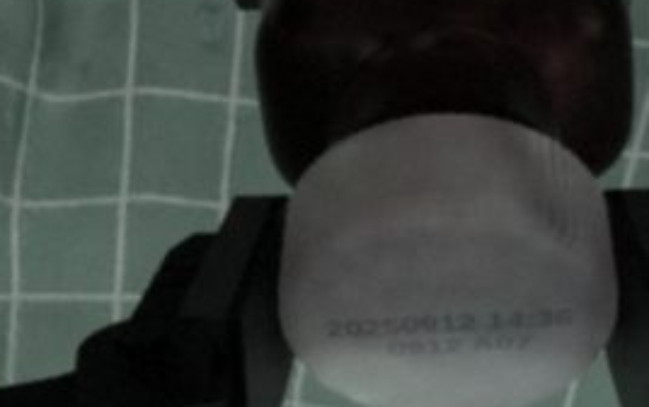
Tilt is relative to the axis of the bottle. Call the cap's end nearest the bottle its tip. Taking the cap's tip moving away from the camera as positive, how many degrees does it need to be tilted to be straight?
14°
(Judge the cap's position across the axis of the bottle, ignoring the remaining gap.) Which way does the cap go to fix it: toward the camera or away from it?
Away from the camera, 2.9 mm.
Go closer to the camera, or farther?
Farther.
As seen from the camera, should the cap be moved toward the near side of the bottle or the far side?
far
